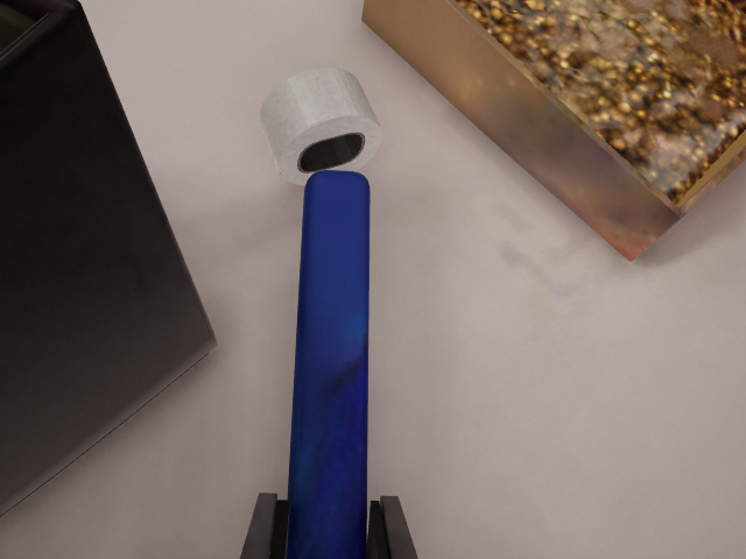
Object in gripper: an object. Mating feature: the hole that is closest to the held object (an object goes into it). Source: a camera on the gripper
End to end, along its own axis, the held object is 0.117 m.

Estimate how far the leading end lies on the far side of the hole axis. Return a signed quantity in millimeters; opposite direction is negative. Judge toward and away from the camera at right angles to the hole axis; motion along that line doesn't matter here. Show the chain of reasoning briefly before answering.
Leading end at (337, 174), hole at (331, 153)
Gap along the axis ≈ 9.4 mm
Pushed straight in, it lands at (326, 149)
Its miss has a component of 5.6 px toward the camera
Scale that way ≈ 1.84 px/mm
Offset = 5.6 / 1.84 = 3.0 mm
Answer: -3.0
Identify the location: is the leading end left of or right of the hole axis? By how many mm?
left, 0.9 mm
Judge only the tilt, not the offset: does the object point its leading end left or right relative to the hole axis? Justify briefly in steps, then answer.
Leading end at (337, 174)
50 mm back along its center line: (332, 341)
If it were straight, that would be at (402, 327)
The difference has a component of 70.0 px left
At about 3.8 px/mm, that's 70.0 / 3.8 = 18.4 mm
Its tail end leans asin(18.4 / 50) = 22° that way, so its leading end points right
Answer: right
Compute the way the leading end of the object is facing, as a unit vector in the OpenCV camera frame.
[0.01, -0.93, 0.36]
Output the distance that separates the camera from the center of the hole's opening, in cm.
19.0 cm
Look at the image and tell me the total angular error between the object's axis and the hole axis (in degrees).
22°
